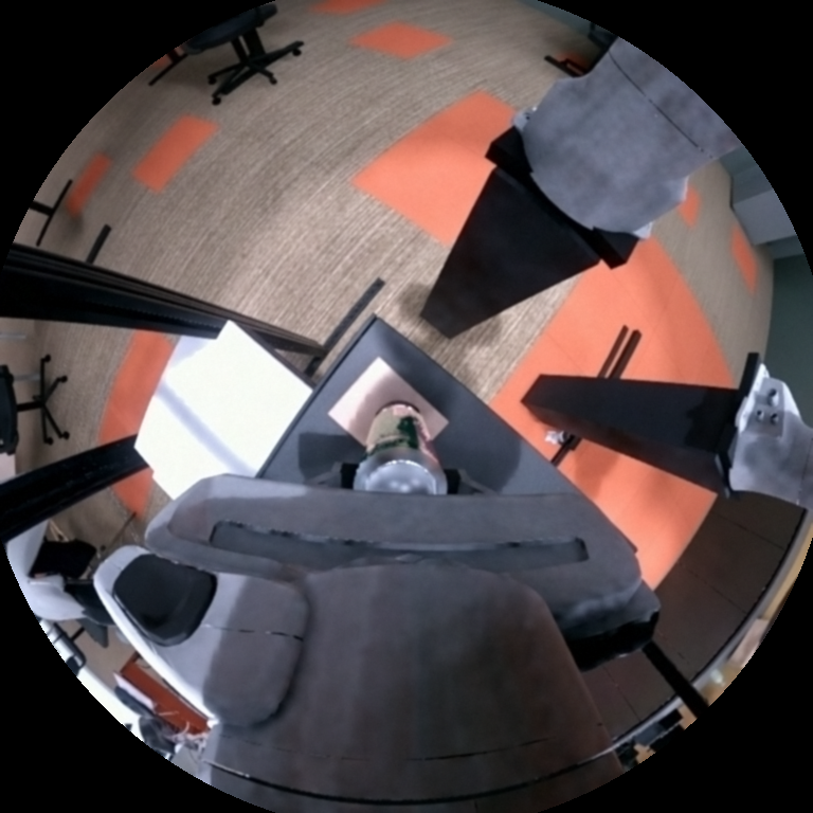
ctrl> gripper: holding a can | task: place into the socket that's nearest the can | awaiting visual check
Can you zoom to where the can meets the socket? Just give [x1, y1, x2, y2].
[340, 380, 480, 520]
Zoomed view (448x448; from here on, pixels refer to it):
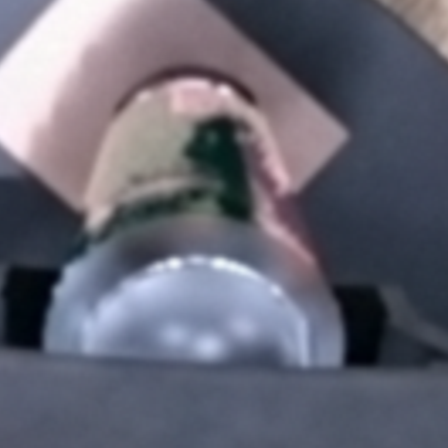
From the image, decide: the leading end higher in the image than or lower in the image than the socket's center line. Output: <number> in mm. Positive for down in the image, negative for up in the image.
0.3
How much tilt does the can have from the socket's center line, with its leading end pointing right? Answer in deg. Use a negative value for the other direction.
1
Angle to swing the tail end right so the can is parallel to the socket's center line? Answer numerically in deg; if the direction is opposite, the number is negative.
1
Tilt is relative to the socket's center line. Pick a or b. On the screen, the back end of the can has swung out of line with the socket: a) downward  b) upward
a
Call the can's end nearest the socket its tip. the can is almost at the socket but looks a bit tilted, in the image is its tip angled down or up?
its tip is angled up.
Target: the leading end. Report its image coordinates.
(188, 163)
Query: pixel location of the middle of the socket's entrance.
(188, 146)
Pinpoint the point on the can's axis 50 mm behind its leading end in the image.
(190, 216)
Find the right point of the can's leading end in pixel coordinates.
(274, 163)
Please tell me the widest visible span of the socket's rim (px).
165 px
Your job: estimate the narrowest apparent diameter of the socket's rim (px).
160 px
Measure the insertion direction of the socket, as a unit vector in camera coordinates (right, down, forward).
[-0.04, -0.12, 0.99]
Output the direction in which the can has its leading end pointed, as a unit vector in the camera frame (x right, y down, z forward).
[-0.03, -0.18, 0.98]
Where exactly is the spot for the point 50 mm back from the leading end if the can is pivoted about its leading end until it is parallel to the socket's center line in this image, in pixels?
(192, 204)
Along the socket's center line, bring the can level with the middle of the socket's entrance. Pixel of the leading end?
(187, 147)
